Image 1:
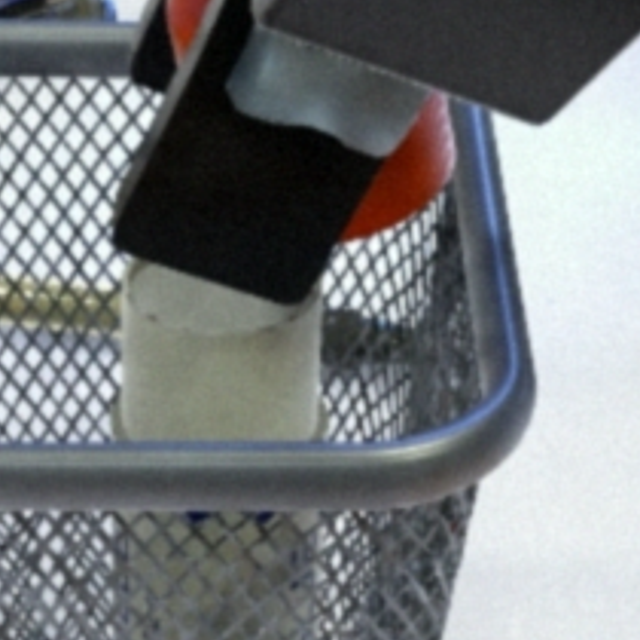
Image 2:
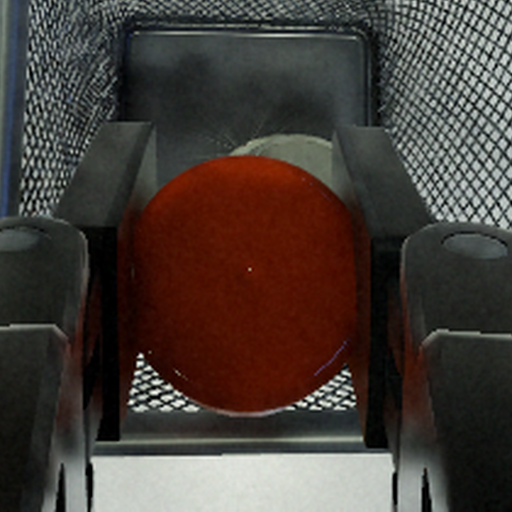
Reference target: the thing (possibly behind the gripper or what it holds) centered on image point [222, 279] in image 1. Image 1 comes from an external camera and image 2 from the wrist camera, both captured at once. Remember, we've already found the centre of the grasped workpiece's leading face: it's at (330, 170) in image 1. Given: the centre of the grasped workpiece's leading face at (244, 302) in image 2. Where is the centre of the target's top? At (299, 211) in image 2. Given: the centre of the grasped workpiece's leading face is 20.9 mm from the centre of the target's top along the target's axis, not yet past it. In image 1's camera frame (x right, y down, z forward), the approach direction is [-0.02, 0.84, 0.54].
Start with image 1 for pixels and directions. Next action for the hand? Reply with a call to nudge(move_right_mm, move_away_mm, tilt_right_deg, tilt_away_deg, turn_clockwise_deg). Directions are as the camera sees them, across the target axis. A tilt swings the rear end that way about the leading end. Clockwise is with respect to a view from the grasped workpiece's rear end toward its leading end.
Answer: nudge(-11.9, 10.6, 11, 6, 0)
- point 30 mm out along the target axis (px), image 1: (224, 47)
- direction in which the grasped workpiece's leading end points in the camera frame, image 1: [0.17, 0.77, 0.61]
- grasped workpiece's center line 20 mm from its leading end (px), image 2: (245, 280)
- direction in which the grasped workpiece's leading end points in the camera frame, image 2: [0.02, 0.39, 0.92]
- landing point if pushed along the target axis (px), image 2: (229, 290)
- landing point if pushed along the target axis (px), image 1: (324, 332)
